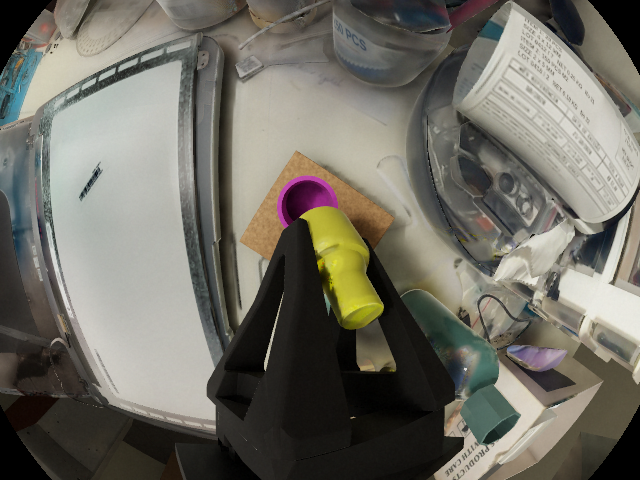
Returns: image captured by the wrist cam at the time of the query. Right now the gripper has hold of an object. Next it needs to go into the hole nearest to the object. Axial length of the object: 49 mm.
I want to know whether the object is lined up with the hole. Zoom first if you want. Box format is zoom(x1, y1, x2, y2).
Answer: zoom(190, 120, 450, 380)
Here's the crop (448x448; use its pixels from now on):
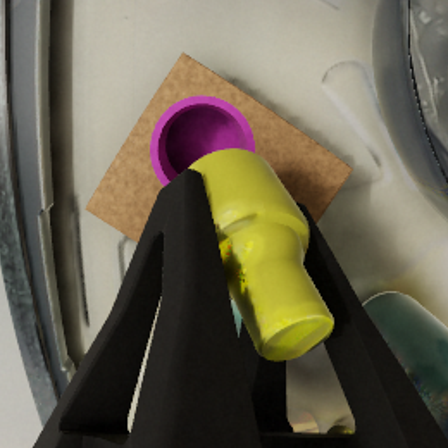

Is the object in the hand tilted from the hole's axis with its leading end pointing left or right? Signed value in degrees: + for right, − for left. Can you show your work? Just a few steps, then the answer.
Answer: Leading end at (223, 194)
30 mm back along its center line: (262, 273)
If it were straight, that would be at (230, 218)
The difference has a component of 35.3 px right
At about 4.83 px/mm, that's 35.3 / 4.83 = 7.3 mm
Its back end leans asin(7.3 / 30) = 14° that way, so its leading end points left
Final answer: -14

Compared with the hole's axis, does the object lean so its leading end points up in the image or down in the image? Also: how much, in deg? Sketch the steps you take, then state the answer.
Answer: Leading end at (223, 194)
30 mm back along its center line: (262, 273)
If it were straight, that would be at (230, 218)
The difference has a component of 60.4 px down in the image
At about 4.65 px/mm, that's 60.4 / 4.65 = 13.0 mm
Its back end leans asin(13.0 / 30) = 26° that way, so its leading end points up in the image
Final answer: Up, 26 degrees

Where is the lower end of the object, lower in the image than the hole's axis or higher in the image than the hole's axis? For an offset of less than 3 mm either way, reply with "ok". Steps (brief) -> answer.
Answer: Leading end at (223, 194), hole at (201, 149)
Gap along the axis ≈ 25.8 mm
Pushed straight in, it lands at (219, 181)
Its miss has a component of 31.4 px down in the image
Scale that way ≈ 3.07 px/mm
Offset = 31.4 / 3.07 = 10.2 mm
Final answer: Lower

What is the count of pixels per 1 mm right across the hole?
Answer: 3.1

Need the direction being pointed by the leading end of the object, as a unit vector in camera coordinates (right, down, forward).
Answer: [-0.29, -0.59, 0.76]
